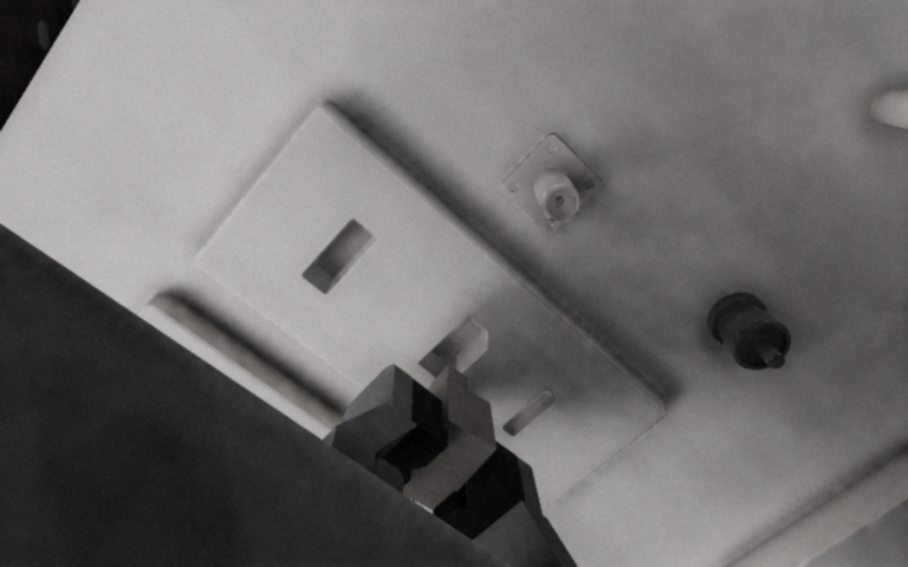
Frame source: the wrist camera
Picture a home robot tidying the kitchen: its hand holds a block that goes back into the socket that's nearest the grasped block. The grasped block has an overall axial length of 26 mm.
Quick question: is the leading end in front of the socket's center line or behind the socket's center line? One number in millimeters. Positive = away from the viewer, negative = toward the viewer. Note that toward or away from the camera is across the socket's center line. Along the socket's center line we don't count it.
8.7

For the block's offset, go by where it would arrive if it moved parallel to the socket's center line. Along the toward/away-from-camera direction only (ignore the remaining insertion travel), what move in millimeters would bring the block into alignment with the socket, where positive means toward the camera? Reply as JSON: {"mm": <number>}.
{"mm": 8.7}

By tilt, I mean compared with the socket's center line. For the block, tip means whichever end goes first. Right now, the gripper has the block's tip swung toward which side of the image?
Left

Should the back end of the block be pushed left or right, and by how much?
Left, 1.8°

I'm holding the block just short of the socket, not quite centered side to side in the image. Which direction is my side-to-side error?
Leftward.

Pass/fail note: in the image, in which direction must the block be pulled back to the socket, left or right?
Right

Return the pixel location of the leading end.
[441, 396]

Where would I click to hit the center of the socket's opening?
[456, 351]

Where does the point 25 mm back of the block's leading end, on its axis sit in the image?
[442, 465]

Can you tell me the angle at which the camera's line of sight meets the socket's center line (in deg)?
30.4°

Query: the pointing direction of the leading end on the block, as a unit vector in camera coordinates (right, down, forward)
[-0.03, -0.41, 0.91]

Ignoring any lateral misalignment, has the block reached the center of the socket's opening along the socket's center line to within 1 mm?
No

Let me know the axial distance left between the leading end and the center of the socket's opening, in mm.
6.7 mm

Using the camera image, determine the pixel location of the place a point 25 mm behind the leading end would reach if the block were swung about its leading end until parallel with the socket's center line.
[438, 465]

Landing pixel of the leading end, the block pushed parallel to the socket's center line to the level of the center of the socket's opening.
[442, 381]

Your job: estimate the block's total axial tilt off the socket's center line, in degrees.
1.8°
